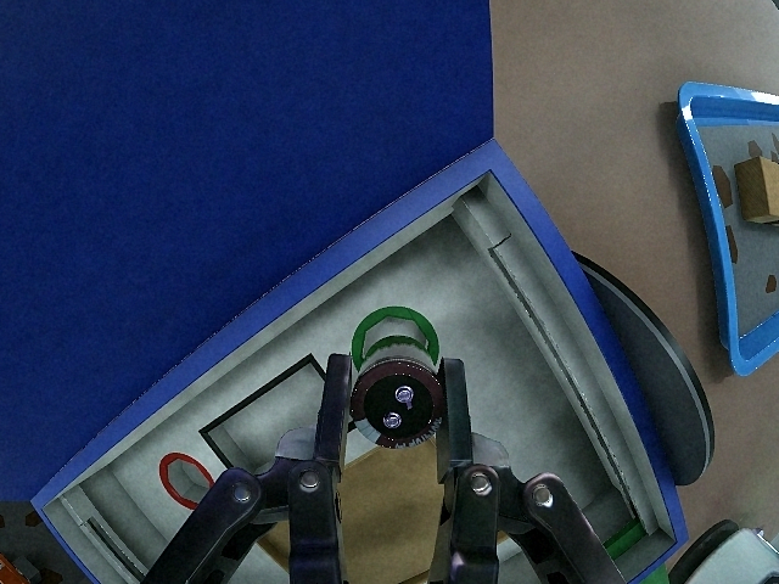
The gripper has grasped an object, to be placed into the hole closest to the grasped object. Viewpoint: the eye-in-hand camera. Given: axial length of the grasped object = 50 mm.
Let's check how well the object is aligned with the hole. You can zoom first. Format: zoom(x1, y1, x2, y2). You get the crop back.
zoom(300, 260, 480, 440)
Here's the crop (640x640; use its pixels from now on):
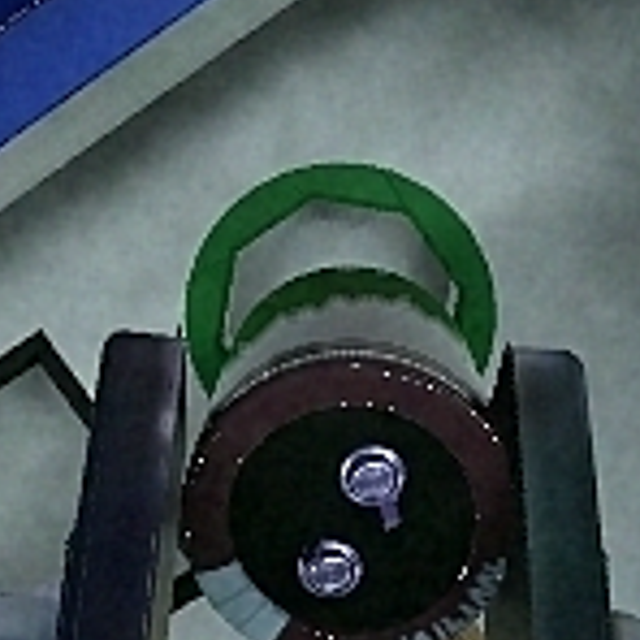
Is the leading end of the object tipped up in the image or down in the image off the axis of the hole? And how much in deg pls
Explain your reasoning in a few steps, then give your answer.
Leading end at (348,384)
50 mm back along its center line: (351,542)
If it were straight, that would be at (365,522)
The difference has a component of 20.4 px down in the image
At about 10.84 px/mm, that's 20.4 / 10.84 = 1.9 mm
Its tail end leans asin(1.9 / 50) = 2° that way, so its leading end points up in the image
Answer: Up, 2°
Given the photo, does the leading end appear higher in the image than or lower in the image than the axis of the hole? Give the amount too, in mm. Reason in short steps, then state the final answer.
Leading end at (348,384), hole at (340,318)
Gap along the axis ≈ 22.6 mm
Pushed straight in, it lands at (344,345)
Its miss has a component of 27.6 px down in the image
Scale that way ≈ 6.95 px/mm
Offset = 27.6 / 6.95 = 4.0 mm
Answer: Lower, 4.0 mm
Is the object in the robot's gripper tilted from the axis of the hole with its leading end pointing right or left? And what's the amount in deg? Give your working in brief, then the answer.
Leading end at (348,384)
50 mm back along its center line: (351,542)
If it were straight, that would be at (365,522)
The difference has a component of 14.2 px left
At about 11.77 px/mm, that's 14.2 / 11.77 = 1.2 mm
Its tail end leans asin(1.2 / 50) = 1° that way, so its leading end points right
Answer: Right, 1°
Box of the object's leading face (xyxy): [225, 263, 471, 498]
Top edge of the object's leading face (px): (349,263)
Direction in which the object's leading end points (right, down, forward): [0.02, -0.06, 1.00]
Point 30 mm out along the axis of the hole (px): (345,366)
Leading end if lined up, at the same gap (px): (344,352)
